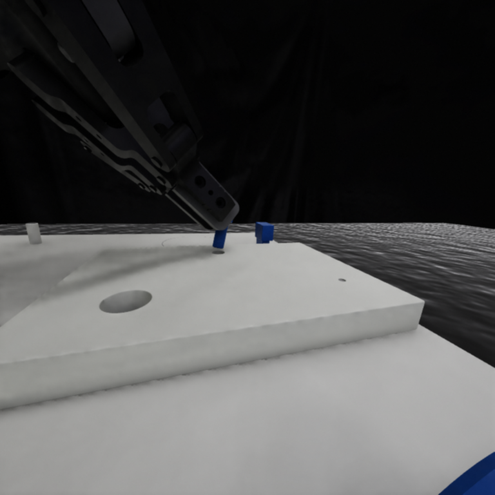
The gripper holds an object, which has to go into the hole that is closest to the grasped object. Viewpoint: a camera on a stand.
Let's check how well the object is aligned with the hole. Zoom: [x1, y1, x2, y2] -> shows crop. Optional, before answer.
[170, 200, 270, 300]
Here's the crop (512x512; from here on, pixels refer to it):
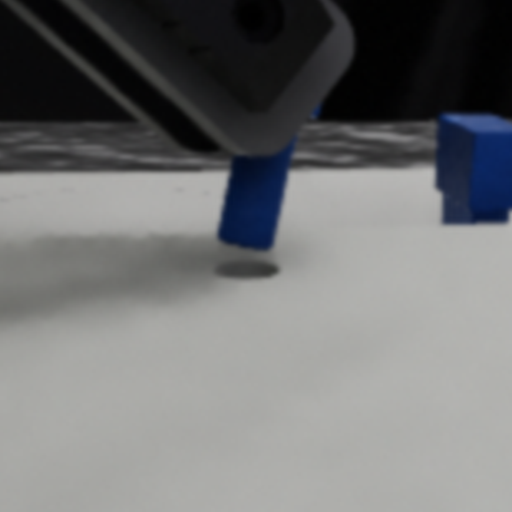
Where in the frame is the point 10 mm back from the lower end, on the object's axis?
(259, 172)
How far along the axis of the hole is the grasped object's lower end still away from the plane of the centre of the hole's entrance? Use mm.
2.3 mm
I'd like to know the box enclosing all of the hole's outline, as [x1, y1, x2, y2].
[212, 259, 278, 277]
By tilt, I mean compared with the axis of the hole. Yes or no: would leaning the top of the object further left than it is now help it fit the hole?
yes
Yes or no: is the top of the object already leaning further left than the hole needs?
no
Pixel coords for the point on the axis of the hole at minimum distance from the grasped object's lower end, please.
(245, 251)
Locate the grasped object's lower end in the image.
(244, 244)
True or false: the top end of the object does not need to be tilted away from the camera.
True
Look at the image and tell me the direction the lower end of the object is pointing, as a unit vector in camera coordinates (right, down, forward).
[-0.21, 0.97, 0.08]
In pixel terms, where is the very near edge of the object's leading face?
(245, 248)
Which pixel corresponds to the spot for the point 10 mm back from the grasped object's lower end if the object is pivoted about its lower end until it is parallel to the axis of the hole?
(245, 172)
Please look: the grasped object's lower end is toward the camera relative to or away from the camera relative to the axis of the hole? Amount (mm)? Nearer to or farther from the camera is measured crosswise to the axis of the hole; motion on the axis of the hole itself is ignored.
away, 3.5 mm
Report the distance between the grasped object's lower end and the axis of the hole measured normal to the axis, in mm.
3.5 mm
